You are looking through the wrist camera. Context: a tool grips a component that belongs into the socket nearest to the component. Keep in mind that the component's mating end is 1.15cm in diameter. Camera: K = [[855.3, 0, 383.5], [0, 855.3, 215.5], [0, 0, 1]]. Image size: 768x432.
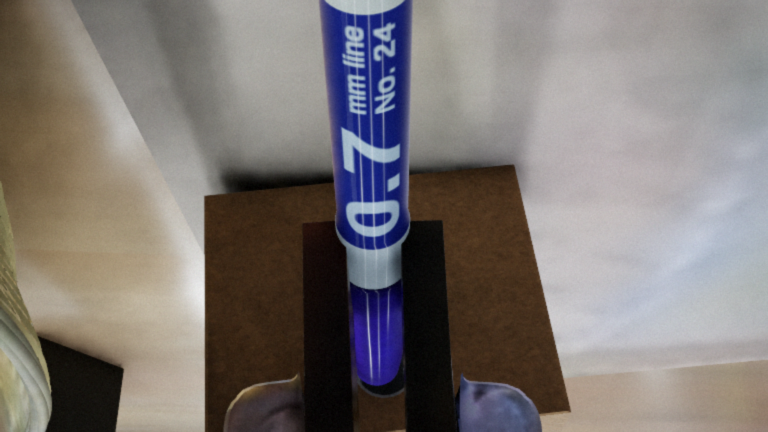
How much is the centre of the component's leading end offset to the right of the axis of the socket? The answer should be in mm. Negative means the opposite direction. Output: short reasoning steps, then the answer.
Leading end at [377, 364], socket at [384, 368]
Gap along the axis ≈ 17.5 mm
Pushed straight in, it lands at [378, 392]
Its miss has a component of 6.8 px left
Scale that way ≈ 4.29 px/mm
Offset = 6.8 / 4.29 = 1.6 mm
So: -1.6
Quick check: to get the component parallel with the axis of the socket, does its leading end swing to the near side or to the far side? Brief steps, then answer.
Leading end at [377, 364]
50 mm back along its center line: [373, 239]
If it were straight, that would be at [369, 252]
The difference has a component of 13.2 px to the far side
At about 5.32 px/mm, that's 13.2 / 5.32 = 2.5 mm
Its rear end leans asin(2.5 / 50) = 3° that way, so its leading end points to the near side
So: Far side
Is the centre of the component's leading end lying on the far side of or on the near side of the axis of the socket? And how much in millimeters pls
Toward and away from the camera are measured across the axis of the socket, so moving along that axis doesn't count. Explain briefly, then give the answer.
Leading end at [377, 364], socket at [384, 368]
Gap along the axis ≈ 17.5 mm
Pushed straight in, it lands at [378, 392]
Its miss has a component of 24.2 px to the near side
Scale that way ≈ 4.1 px/mm
Offset = 24.2 / 4.1 = 5.9 mm
So: 5.9 mm to the near side
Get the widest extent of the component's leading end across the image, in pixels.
45
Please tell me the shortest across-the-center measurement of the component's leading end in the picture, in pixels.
42
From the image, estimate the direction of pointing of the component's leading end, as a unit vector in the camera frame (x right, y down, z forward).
[0.01, 0.56, 0.83]
